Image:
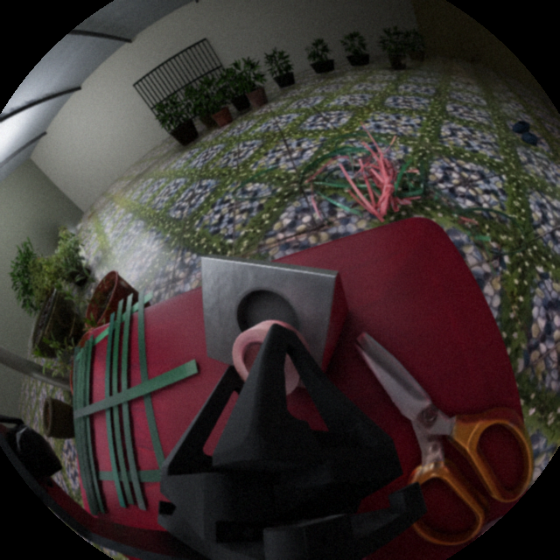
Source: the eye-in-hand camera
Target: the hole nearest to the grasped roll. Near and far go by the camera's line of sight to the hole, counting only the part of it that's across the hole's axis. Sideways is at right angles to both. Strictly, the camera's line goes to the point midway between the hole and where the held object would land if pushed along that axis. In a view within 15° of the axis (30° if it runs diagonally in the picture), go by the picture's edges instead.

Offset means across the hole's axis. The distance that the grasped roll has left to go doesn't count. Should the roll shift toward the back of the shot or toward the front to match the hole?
Toward the front
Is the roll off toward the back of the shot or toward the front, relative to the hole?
Toward the back
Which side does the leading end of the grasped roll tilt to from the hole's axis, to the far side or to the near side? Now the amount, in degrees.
far side, 1.7°
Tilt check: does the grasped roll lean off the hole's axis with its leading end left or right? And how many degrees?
right, 8.4°
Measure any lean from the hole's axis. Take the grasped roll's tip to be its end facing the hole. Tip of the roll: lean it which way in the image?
Left
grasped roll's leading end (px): (277, 353)
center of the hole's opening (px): (266, 322)
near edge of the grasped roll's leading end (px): (298, 330)
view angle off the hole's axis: 34.9°
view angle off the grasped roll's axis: 37.3°
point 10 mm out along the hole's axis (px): (259, 328)
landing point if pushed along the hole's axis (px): (285, 343)
